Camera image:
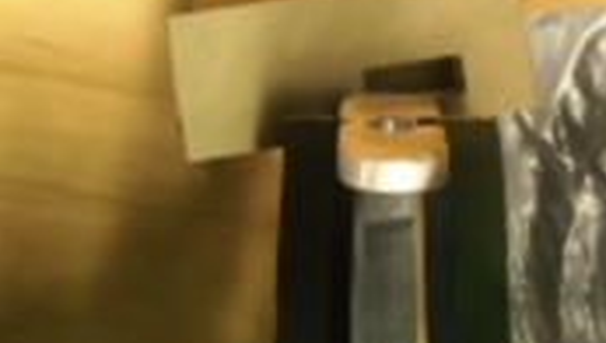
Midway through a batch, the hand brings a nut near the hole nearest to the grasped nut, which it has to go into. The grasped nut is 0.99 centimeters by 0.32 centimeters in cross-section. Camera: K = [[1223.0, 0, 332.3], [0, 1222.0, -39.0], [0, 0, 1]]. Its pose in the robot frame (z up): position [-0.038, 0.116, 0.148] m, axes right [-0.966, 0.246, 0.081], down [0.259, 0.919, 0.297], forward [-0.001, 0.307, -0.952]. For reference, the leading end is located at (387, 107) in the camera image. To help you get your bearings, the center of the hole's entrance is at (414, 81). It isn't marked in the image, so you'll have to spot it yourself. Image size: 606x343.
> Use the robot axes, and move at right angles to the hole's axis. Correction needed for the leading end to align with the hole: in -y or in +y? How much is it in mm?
-y, 1.6 mm
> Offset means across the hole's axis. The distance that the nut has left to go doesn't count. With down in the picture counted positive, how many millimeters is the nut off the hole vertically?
2.6 mm
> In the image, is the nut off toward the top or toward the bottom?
Bottom
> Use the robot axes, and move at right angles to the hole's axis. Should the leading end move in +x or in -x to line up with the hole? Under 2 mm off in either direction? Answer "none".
-x
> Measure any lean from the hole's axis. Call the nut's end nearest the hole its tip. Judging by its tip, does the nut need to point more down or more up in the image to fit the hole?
down
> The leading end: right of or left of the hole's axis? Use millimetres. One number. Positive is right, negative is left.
-3.0
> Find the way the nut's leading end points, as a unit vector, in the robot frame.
[-0.05, 0.19, -0.98]
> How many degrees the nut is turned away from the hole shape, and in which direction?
10° clockwise
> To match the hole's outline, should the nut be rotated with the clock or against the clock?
against
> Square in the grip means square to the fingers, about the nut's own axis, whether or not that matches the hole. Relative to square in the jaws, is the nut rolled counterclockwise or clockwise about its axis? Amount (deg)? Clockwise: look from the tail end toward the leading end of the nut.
clockwise, 1°
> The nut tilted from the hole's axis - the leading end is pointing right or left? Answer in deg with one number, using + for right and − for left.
0
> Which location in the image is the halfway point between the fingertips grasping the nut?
(388, 153)
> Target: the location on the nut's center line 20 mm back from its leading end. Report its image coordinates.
(393, 162)
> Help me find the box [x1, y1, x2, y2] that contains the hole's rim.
[361, 53, 467, 109]
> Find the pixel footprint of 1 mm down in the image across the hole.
9.3
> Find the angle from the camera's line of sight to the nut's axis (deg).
14°
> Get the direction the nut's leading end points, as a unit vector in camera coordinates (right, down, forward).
[0.02, -0.13, 0.99]
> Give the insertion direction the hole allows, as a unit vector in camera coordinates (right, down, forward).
[0.02, 0.06, 1.00]
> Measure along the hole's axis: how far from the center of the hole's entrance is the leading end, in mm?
Hard to tell from nearly end-on: probably 0 to 10 mm. A look from the side would settle it.
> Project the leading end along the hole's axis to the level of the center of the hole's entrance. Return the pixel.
(386, 105)
